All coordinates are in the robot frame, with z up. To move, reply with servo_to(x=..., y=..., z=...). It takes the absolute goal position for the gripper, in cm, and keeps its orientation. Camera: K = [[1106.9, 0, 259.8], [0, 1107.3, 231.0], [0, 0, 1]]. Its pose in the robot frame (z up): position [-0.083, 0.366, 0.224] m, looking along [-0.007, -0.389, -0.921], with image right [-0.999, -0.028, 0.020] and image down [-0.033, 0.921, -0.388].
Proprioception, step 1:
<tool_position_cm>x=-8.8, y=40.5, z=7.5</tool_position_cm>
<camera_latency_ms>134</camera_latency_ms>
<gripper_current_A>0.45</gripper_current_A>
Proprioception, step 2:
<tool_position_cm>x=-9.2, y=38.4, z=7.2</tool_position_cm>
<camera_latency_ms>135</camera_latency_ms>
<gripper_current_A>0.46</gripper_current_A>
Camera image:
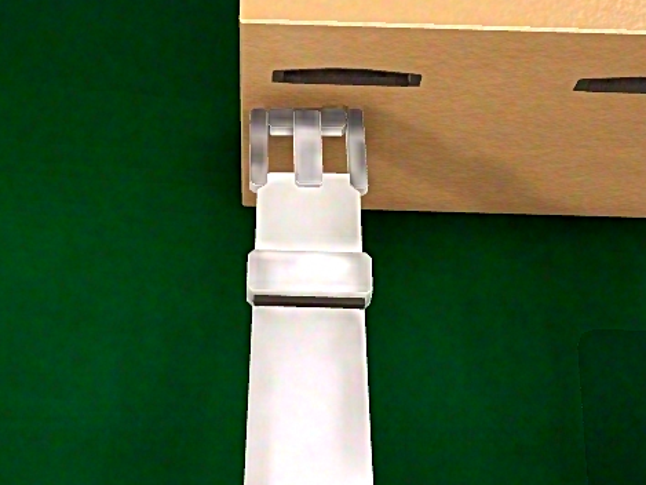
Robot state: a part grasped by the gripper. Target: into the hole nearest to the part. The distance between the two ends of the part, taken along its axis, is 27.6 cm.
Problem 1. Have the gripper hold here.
servo_to(x=-9.2, y=38.4, z=7.2)
